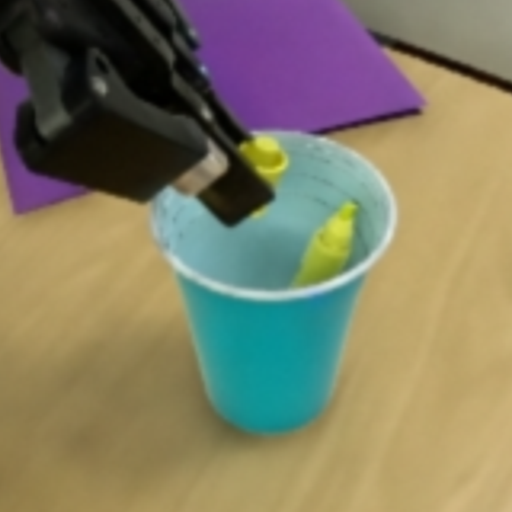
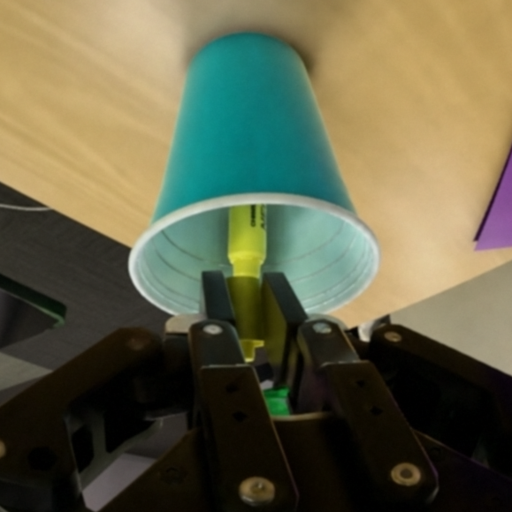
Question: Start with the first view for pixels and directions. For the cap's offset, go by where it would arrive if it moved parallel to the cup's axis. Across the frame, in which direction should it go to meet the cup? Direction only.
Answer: right
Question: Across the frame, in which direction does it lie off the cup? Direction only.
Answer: left
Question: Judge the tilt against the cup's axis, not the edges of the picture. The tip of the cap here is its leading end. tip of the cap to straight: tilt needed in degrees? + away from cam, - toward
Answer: +5°
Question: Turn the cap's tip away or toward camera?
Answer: away
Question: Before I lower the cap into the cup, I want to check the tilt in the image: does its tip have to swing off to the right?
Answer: Yes
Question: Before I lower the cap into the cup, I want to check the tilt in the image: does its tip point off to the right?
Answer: No
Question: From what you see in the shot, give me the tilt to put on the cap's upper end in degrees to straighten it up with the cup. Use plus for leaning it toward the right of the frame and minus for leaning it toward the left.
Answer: -13°
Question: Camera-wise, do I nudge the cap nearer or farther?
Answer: farther
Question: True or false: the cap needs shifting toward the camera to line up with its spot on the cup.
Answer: False
